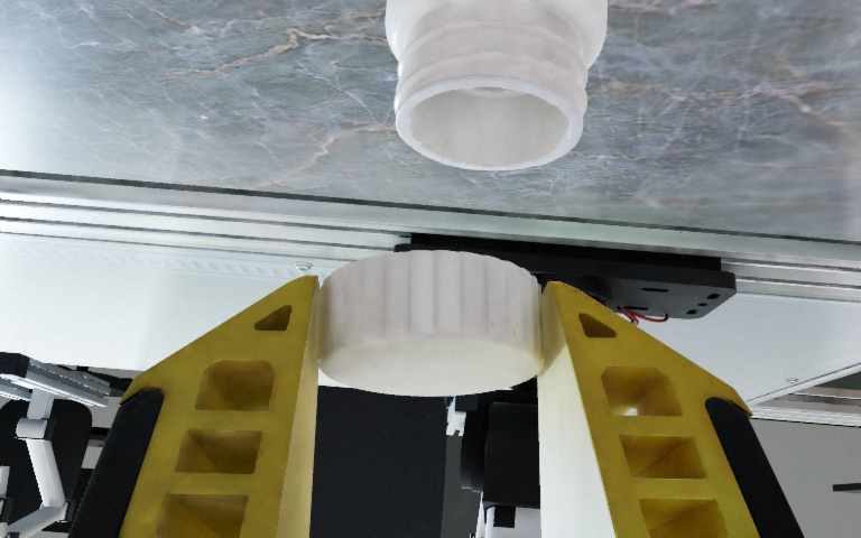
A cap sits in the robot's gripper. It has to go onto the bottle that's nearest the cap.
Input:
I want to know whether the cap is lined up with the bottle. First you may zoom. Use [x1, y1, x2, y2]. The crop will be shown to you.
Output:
[160, 0, 610, 450]
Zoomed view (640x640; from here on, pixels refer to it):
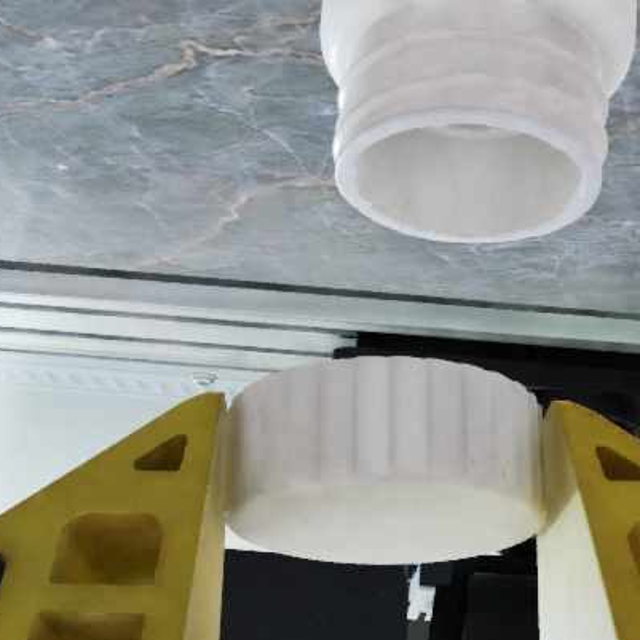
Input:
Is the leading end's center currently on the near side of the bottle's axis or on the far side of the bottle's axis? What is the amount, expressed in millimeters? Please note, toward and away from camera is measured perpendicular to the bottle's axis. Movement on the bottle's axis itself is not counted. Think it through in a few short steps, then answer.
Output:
Leading end at [385, 420], bottle at [466, 186]
Gap along the axis ≈ 30.7 mm
Pushed straight on, it lands at [401, 213]
Its miss has a component of 30.5 px to the far side
Scale that way ≈ 3.4 px/mm
Offset = 30.5 / 3.4 = 9.0 mm
So: 9.0 mm to the far side
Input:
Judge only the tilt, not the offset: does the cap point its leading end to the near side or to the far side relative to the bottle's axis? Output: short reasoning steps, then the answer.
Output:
If it were straight, the cap would be seen about 74° from end-on
It's seen about 69° from end-on
Its back end leans 74 - 69 = 5° to the near side, so its leading end points to the far side
So: Far side
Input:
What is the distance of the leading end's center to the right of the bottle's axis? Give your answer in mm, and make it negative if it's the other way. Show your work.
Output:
Leading end at [385, 420], bottle at [466, 186]
Gap along the axis ≈ 30.7 mm
Pushed straight on, it lands at [401, 213]
Its miss has a component of 62.9 px left
Scale that way ≈ 7.24 px/mm
Offset = 62.9 / 7.24 = 8.7 mm
So: -8.7
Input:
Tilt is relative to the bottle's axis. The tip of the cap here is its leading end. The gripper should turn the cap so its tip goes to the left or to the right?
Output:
So the tip goes to the right.
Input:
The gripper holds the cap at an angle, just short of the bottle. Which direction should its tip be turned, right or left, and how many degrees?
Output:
Right, 5 degrees
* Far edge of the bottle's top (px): [459, 244]
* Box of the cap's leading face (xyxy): [228, 355, 541, 469]
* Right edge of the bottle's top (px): [602, 195]
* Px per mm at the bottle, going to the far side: 3.6
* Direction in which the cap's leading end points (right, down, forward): [0.00, -0.92, 0.39]
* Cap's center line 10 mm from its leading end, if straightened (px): [379, 493]
